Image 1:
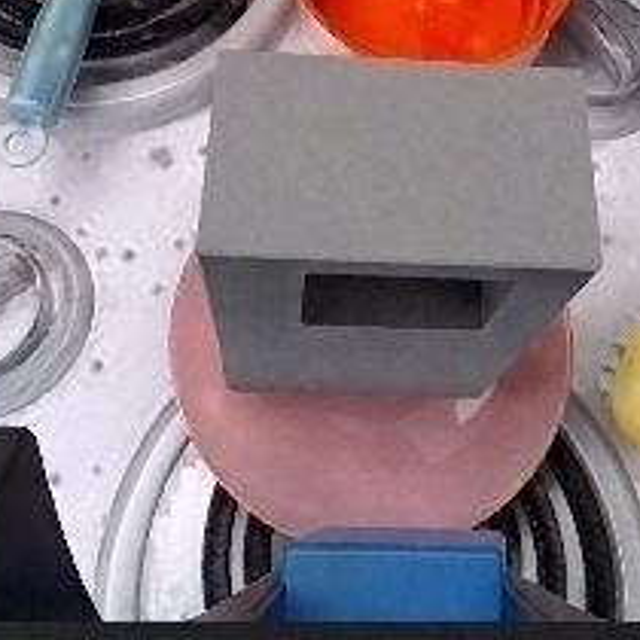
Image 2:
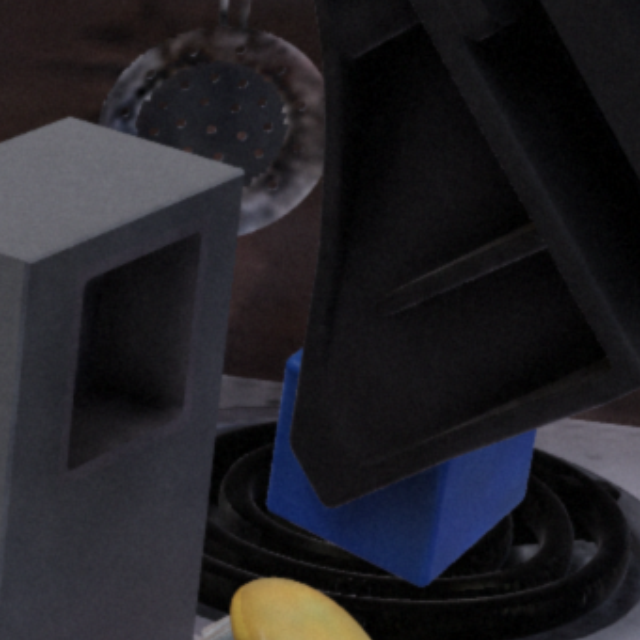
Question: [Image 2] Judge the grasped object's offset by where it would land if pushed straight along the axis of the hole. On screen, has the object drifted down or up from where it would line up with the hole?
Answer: Up
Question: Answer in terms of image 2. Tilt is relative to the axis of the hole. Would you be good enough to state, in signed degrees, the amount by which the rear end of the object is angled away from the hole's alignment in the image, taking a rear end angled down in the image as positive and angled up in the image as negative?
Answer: +7°
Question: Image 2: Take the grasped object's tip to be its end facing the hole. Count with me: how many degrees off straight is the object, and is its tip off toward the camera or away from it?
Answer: 4 degrees, toward the camera.
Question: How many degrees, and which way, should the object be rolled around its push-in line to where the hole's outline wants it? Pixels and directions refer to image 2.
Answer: 12° clockwise.
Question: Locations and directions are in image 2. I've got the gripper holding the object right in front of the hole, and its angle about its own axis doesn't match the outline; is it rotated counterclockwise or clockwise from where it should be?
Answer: It's rotated 12° counterclockwise from where it should be.
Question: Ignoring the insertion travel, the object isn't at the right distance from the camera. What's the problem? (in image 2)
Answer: It's too close to the camera.
